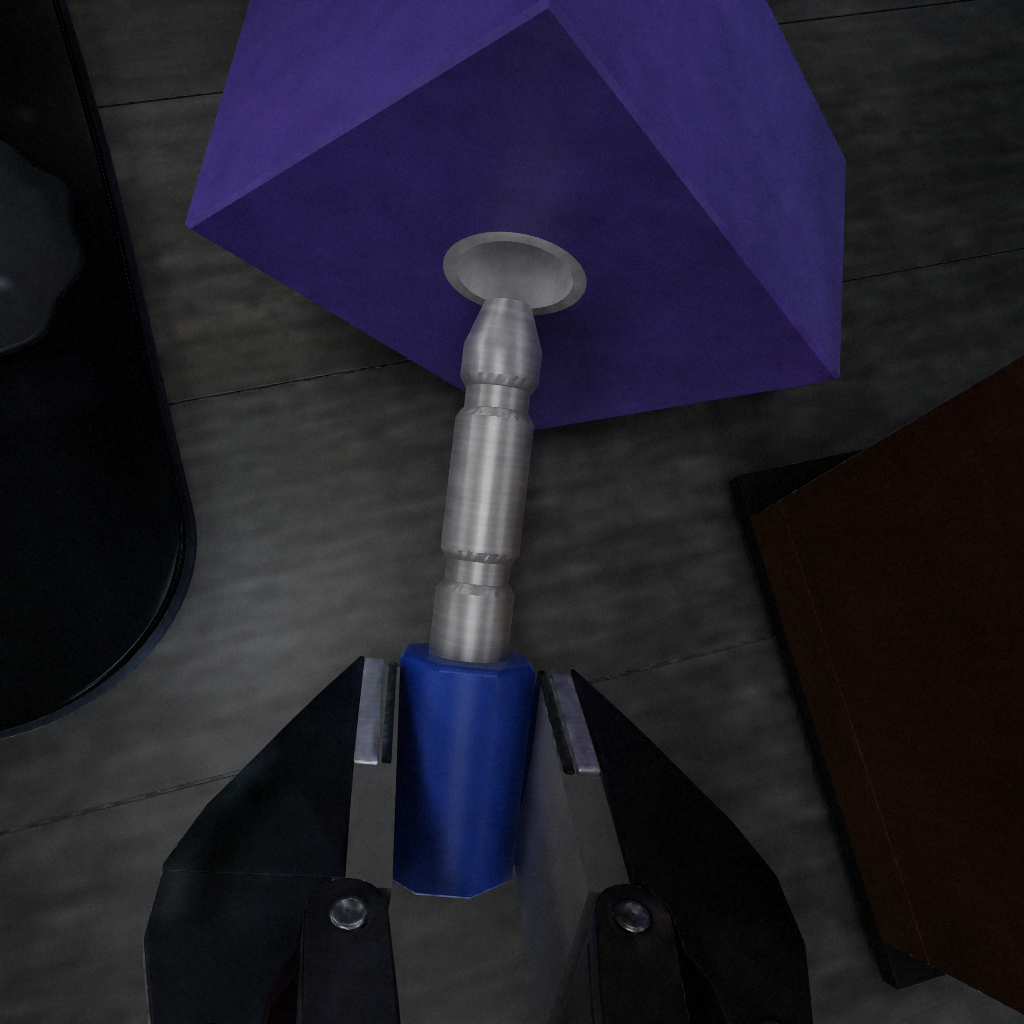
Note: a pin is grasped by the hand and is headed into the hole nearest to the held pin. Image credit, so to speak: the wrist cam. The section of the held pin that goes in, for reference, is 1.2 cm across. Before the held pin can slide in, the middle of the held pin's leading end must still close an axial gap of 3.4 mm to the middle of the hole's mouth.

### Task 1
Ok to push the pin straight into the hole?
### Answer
Not yet. Tilt the pin's tail end 2° to the left and 14° toward the viewer, pivoting on its leading end. Then guide it straight in.
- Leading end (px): [508, 303]
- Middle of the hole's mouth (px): [514, 277]
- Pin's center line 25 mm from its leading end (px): [489, 466]
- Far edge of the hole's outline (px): [509, 307]
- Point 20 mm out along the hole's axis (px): [495, 398]
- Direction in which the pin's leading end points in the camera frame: [0.11, -0.99, 0.01]
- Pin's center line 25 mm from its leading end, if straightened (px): [484, 457]
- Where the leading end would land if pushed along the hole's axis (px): [511, 283]
